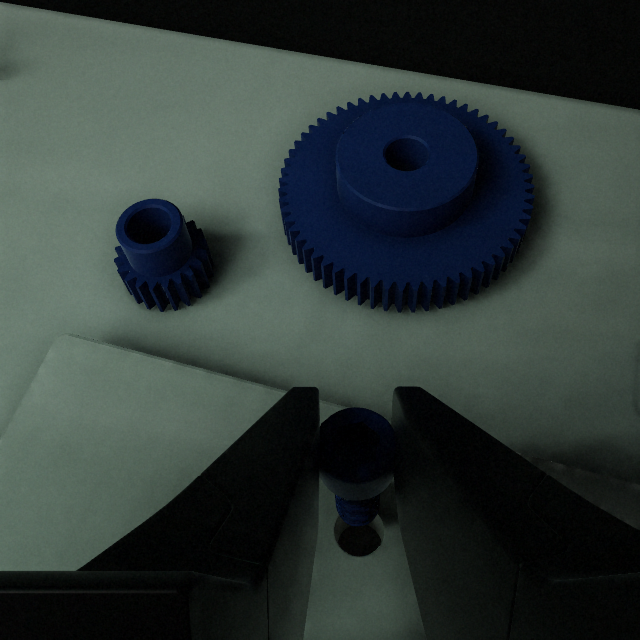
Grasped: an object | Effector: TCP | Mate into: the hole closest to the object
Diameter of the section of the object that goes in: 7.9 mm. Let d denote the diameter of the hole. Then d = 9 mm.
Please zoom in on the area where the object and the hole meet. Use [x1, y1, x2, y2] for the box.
[260, 400, 420, 560]
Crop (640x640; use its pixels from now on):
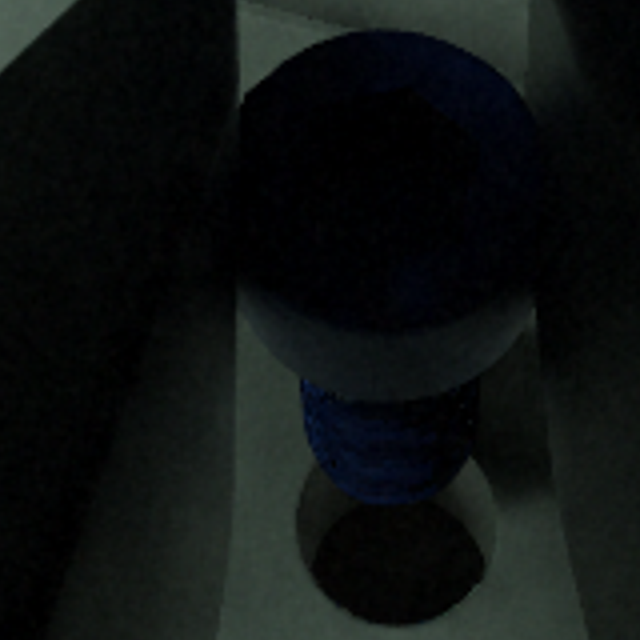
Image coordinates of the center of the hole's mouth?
(396, 522)
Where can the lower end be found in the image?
(390, 419)
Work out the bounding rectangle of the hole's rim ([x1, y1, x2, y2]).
[299, 424, 494, 622]
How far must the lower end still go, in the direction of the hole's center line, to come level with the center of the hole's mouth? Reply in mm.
Unclear from nearly end-on: roughly 2 to 16 mm. A look from the side would settle it.
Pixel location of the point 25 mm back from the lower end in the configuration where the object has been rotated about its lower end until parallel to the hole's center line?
(383, 246)
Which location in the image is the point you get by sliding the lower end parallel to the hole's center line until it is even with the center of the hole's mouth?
(391, 441)
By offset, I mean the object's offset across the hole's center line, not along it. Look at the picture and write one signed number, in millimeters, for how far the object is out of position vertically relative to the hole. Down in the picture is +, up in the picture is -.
-3.7 mm
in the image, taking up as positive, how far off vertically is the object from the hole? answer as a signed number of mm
+3.7 mm
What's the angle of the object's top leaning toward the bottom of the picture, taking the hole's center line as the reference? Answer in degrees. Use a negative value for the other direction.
-4
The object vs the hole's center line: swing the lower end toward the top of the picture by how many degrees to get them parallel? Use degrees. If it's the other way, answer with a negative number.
4
